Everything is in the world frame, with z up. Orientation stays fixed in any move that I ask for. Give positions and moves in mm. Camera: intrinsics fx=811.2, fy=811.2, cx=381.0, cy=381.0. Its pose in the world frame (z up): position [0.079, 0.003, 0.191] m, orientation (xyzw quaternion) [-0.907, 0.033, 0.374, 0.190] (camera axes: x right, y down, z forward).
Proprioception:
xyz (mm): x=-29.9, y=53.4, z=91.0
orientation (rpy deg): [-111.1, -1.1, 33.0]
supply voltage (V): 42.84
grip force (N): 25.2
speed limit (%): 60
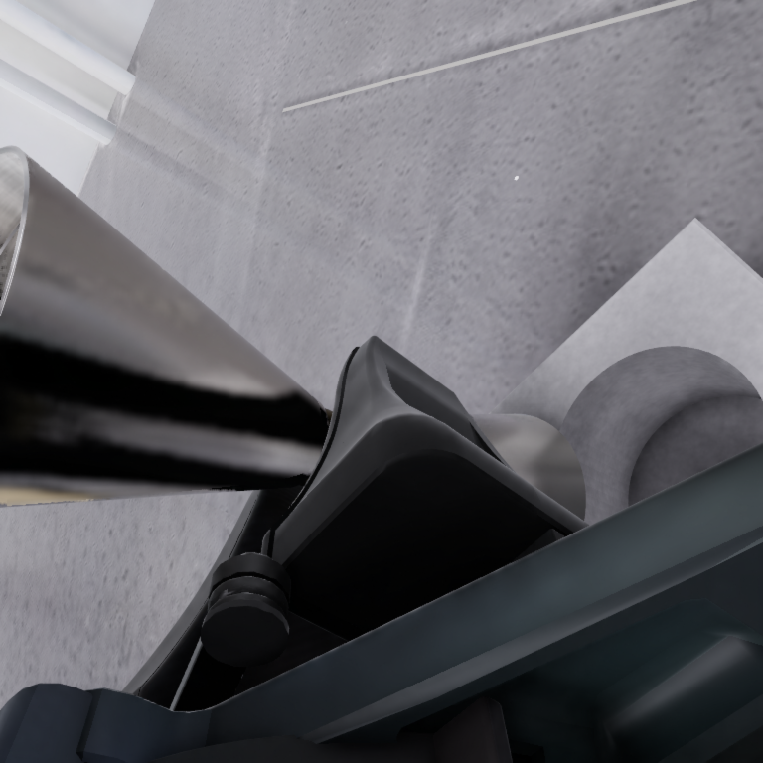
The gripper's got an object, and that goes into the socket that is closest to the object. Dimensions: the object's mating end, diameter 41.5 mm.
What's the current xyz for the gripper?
x=-29.9, y=53.4, z=91.0
